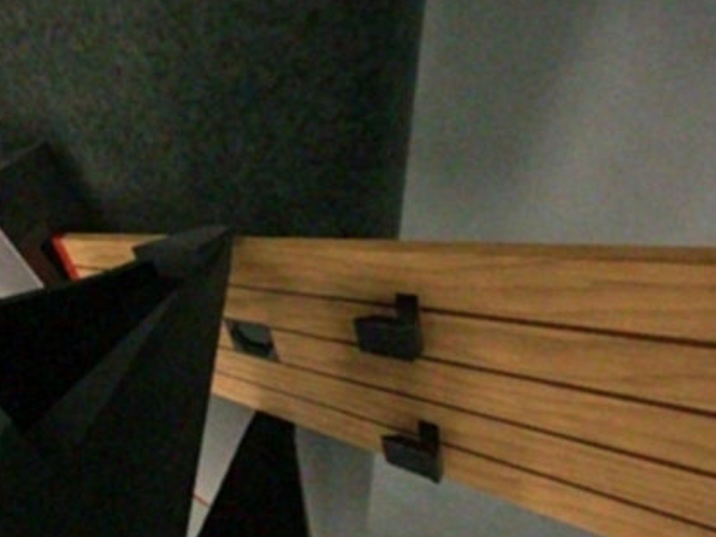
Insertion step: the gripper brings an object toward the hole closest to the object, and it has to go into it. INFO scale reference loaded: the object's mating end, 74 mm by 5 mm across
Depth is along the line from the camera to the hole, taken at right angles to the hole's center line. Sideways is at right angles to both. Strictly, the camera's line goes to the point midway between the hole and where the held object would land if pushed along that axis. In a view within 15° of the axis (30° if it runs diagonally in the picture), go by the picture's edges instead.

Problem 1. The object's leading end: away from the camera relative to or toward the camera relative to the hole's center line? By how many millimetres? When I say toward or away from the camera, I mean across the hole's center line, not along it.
2 mm toward

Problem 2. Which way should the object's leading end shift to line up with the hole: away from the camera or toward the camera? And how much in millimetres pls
2 mm away

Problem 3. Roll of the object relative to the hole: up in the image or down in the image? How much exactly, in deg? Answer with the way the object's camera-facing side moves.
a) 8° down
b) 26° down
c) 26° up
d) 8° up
d

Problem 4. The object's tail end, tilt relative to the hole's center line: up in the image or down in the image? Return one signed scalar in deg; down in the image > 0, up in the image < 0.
-1
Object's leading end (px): (87, 297)
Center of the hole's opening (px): (85, 297)
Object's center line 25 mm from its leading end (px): (122, 305)
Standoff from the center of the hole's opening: 4 mm
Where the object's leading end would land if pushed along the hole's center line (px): (83, 296)
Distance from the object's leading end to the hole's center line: 2 mm
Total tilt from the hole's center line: 1°
